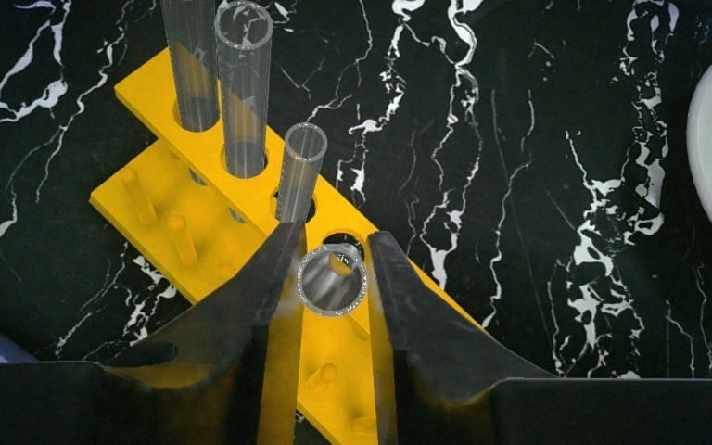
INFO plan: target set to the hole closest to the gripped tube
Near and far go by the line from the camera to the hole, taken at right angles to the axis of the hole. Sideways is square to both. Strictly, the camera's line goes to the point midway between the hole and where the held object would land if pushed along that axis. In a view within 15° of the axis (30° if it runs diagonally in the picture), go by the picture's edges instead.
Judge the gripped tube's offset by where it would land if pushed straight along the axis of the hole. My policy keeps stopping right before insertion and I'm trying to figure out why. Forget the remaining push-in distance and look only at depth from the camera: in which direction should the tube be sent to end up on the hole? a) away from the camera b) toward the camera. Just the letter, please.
a
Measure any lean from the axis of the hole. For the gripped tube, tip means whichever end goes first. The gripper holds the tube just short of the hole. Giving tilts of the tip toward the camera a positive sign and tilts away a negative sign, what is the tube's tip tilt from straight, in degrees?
-19°
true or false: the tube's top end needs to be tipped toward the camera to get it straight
false
